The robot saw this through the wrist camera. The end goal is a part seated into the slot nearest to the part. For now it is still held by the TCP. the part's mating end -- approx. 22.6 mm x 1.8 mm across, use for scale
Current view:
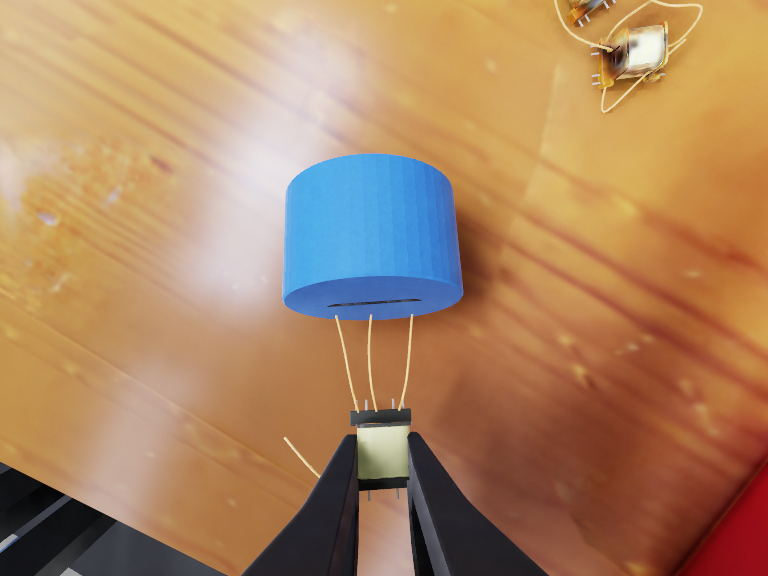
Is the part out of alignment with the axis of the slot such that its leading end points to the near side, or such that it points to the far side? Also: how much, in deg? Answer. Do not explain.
1° to the far side

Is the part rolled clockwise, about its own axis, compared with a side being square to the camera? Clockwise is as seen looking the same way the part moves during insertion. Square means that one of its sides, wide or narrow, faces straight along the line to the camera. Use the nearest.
yes

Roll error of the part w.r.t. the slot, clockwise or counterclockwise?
clockwise

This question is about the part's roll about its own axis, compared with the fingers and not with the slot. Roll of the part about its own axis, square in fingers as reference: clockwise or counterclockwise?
clockwise

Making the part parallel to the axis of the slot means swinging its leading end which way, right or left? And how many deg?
0°
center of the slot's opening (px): x=373, y=302
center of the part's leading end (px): x=374, y=314
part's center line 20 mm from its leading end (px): x=377, y=386
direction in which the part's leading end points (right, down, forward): [-0.05, -0.95, 0.30]
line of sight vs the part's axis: 76°
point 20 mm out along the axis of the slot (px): x=376, y=372
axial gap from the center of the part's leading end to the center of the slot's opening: 4 mm
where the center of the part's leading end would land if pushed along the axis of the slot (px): x=374, y=302
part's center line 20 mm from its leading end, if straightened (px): x=377, y=386
